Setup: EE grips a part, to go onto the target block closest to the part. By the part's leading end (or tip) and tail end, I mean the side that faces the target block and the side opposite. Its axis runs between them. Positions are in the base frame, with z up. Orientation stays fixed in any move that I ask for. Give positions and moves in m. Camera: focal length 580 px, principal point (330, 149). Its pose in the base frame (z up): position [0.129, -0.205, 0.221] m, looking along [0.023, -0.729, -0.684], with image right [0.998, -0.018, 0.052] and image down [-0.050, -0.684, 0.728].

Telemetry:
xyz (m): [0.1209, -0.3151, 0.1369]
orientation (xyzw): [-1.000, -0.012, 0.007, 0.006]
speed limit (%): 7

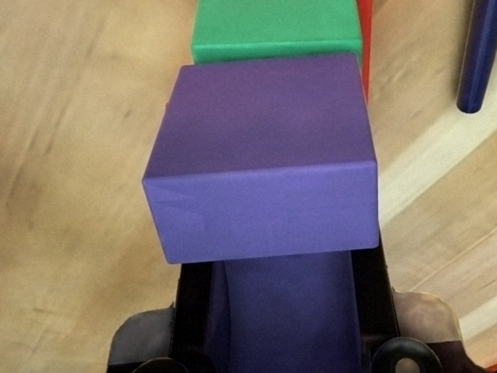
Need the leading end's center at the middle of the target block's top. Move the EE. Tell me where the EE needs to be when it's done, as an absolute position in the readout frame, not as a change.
[0.1214, -0.3135, 0.1272]
